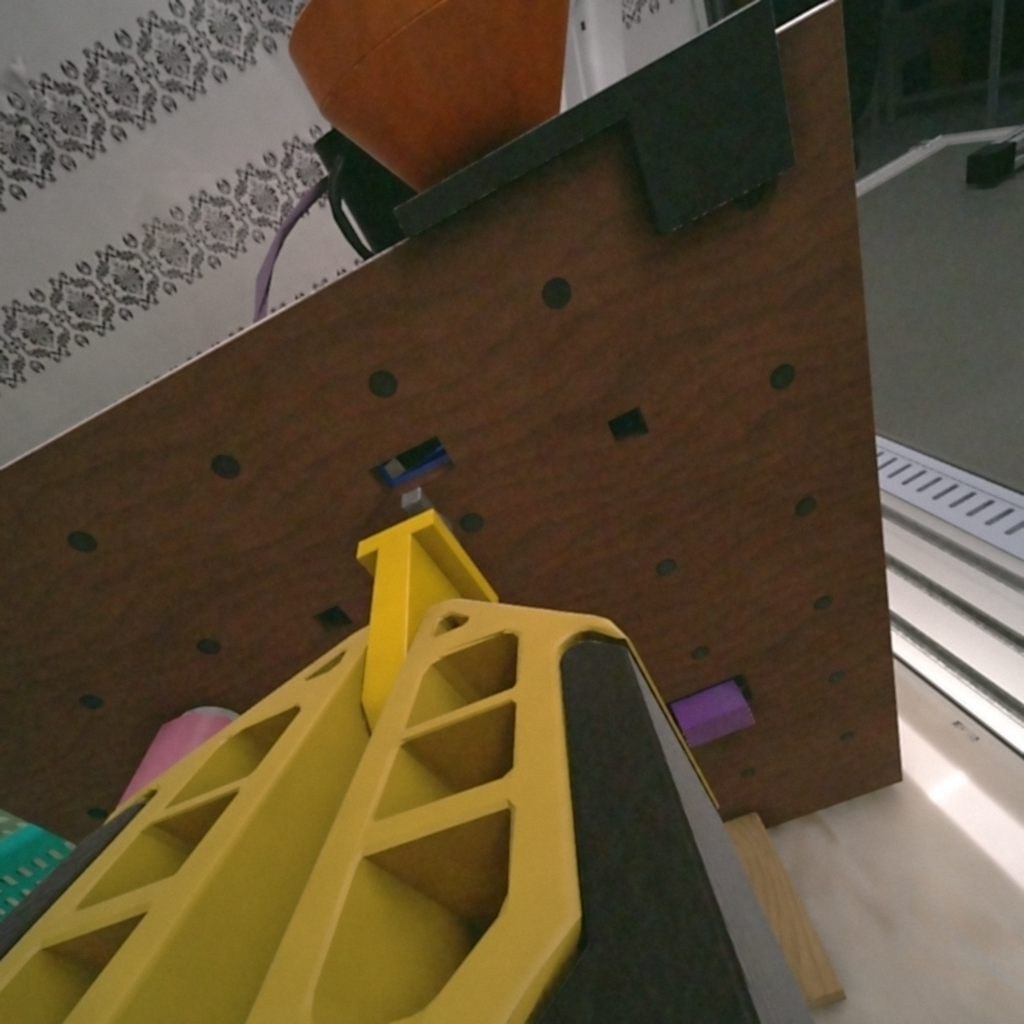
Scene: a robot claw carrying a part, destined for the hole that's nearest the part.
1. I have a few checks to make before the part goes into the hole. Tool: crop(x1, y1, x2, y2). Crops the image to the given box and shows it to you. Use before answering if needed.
crop(360, 360, 600, 600)
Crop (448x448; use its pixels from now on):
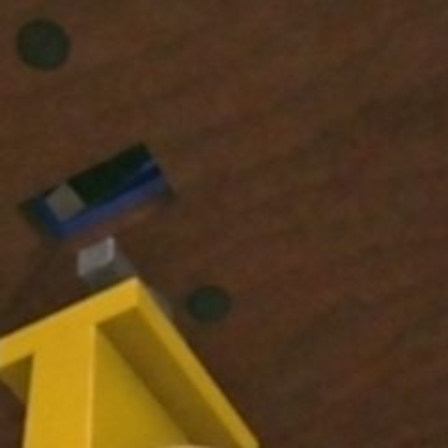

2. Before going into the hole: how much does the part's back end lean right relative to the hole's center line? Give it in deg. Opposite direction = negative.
1

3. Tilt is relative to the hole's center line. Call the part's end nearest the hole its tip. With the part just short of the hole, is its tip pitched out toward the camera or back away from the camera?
Out toward the camera

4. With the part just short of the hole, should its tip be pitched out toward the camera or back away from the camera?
Back away from the camera
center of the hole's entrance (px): [97, 203]
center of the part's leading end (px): [134, 297]
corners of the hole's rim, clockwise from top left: [15, 206], [143, 142], [178, 200], [54, 260]
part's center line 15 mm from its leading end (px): [135, 395]
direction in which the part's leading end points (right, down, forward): [-0.12, -0.60, 0.79]
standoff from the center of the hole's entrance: 0.0219 m
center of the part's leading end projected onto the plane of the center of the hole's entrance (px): [135, 201]
